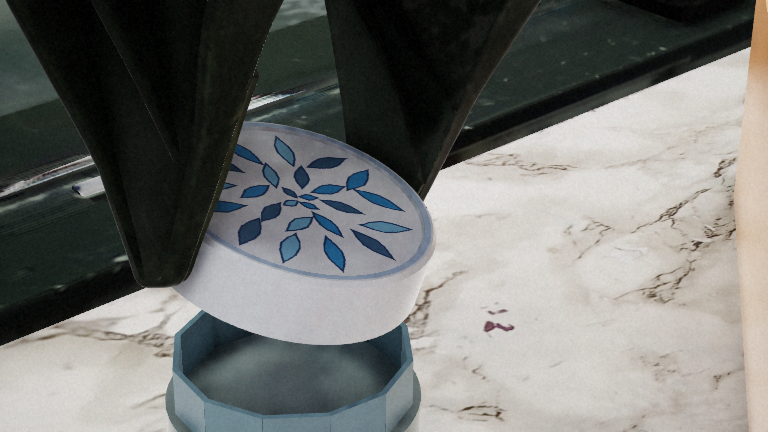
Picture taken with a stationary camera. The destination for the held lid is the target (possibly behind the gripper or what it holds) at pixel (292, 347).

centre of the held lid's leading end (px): (281, 254)
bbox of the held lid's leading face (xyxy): [141, 176, 415, 344]
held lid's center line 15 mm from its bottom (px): (298, 200)
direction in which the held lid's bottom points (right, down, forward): [-0.29, 0.82, 0.50]
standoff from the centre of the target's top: 0.0264 m
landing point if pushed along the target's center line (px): (284, 352)
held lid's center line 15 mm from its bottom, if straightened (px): (279, 196)
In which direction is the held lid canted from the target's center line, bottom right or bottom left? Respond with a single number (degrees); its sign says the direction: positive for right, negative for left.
-16.0
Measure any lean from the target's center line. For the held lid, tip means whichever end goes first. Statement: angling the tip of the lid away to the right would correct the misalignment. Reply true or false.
true
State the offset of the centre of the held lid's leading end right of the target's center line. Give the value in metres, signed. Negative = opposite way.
-0.0021
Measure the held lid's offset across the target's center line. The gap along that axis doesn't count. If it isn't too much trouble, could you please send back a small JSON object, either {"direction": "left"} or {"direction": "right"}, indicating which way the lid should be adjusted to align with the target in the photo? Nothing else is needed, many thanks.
{"direction": "right"}
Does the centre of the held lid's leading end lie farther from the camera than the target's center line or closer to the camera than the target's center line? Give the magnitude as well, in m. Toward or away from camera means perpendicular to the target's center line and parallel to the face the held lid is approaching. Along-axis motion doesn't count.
closer, 0.0023 m
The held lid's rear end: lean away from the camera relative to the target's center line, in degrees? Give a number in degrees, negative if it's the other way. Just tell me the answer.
-3.8
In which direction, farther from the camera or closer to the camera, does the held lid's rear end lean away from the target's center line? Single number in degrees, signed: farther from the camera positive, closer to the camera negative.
-3.8
